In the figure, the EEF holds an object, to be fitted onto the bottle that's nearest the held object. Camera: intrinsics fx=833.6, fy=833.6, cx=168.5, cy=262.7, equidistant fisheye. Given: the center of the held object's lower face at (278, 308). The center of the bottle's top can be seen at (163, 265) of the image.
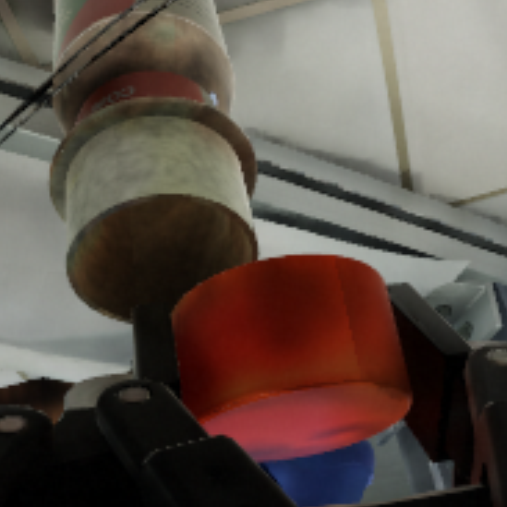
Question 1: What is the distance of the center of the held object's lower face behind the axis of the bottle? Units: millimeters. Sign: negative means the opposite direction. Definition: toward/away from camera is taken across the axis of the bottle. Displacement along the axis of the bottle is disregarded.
+8.7
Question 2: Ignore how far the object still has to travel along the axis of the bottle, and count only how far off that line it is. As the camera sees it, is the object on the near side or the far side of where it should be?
the far side
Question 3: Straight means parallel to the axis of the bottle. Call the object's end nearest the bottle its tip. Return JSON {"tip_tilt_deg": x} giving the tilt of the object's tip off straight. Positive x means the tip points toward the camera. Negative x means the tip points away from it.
{"tip_tilt_deg": 13}
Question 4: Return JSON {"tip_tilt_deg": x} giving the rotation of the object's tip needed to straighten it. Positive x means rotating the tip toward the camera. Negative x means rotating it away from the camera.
{"tip_tilt_deg": -13}
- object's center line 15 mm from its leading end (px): (291, 379)
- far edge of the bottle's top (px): (177, 324)
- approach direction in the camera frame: [-0.09, -0.73, 0.67]
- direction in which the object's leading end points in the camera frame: [-0.11, -0.86, 0.50]
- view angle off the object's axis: 65°
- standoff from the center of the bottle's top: 8.7 mm
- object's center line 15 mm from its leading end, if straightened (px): (292, 371)
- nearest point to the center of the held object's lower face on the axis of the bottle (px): (167, 299)
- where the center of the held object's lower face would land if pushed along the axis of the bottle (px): (271, 275)
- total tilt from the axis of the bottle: 13°
